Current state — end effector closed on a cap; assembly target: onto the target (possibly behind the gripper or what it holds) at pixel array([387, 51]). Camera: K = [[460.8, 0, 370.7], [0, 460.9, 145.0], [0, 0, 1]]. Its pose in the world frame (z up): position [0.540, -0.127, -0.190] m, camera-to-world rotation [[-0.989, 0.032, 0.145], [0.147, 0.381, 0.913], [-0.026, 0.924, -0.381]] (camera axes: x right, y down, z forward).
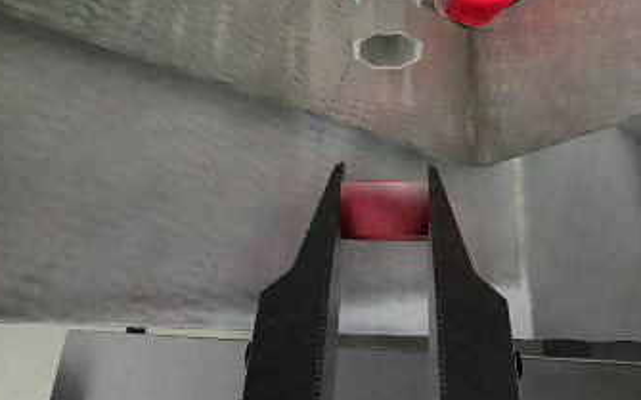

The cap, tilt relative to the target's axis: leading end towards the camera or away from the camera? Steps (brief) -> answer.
If it were straight, the cap would be seen about 72° from end-on
It's seen about 85° from end-on
Its tail end leans 85 - 72 = 13° away from the camera, so its leading end points towards the camera
Answer: Towards
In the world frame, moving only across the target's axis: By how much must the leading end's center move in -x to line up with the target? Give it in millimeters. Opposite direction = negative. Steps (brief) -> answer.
Move right ≈ -0.1 mm, along [-0.99, 0.12, 0.00]
Move away from the camera ≈ -9.9 mm, along [0.12, 0.99, 0.00]
x: -0.1 × -0.99 + -9.9 × 0.12 = -1.1 mm
Answer: 1.1
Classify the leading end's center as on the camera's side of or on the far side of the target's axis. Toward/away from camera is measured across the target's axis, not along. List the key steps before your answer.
Leading end at (385, 184), target at (387, 51)
Gap along the axis ≈ 30.8 mm
Pushed straight on, it lands at (387, 72)
Its miss has a component of 21.3 px away from the camera
Scale that way ≈ 2.16 px/mm
Offset = 21.3 / 2.16 = 9.9 mm
Answer: Far side
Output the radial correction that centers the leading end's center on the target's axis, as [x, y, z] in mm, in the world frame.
[-1.2, -9.8, 0.0]
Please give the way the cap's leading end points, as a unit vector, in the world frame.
[-0.02, -0.21, -0.98]
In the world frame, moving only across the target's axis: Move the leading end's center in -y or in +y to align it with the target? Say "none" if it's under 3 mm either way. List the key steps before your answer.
Move right ≈ -0.1 mm, along [-0.99, 0.12, 0.00]
Move away from the camera ≈ -9.9 mm, along [0.12, 0.99, 0.00]
y: -0.1 × 0.12 + -9.9 × 0.99 = -9.8 mm
Answer: -y
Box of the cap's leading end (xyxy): [337, 178, 433, 188]
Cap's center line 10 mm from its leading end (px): (384, 226)
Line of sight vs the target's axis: 56°
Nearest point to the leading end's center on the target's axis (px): (385, 170)
